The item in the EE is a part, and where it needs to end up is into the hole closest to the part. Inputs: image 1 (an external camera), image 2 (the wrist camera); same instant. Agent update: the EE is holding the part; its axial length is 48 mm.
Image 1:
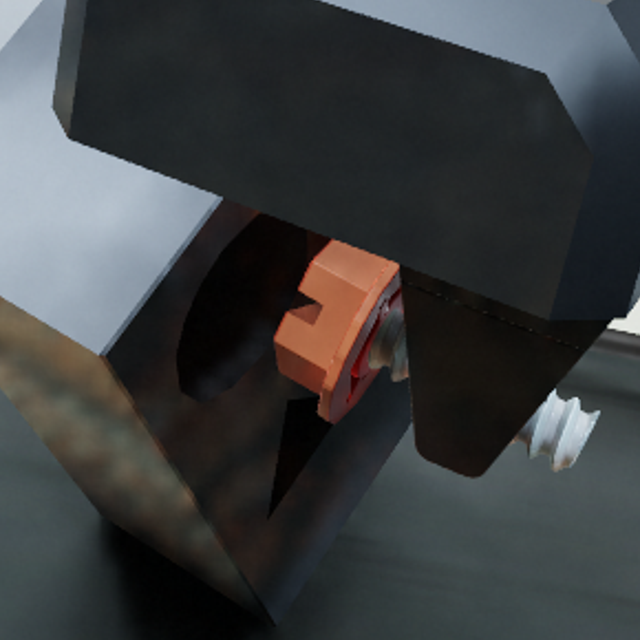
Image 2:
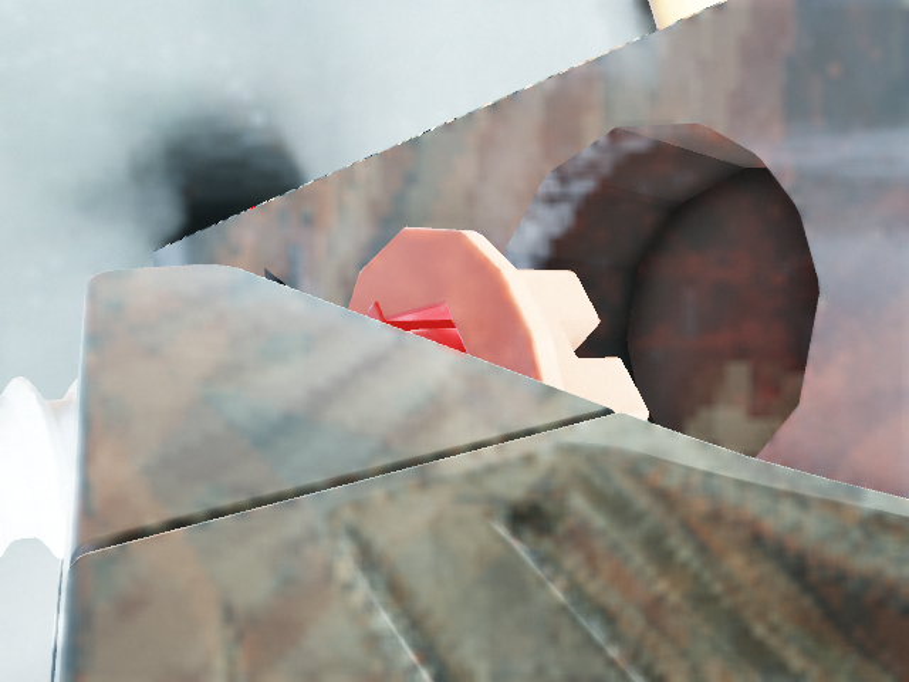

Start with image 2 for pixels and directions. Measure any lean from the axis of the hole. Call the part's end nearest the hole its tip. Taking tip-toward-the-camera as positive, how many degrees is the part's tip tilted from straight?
9 degrees

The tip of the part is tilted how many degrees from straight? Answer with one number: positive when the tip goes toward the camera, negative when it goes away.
+9°

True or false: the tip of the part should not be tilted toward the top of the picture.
True

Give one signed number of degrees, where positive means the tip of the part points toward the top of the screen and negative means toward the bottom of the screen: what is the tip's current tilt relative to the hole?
3

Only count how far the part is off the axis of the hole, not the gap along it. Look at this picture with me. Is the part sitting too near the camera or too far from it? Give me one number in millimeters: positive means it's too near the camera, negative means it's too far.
-5 mm

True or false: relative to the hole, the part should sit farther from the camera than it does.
False

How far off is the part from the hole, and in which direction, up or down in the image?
9 mm down

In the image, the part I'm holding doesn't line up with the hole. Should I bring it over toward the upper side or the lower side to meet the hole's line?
upper

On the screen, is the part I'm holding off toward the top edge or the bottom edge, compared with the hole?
bottom
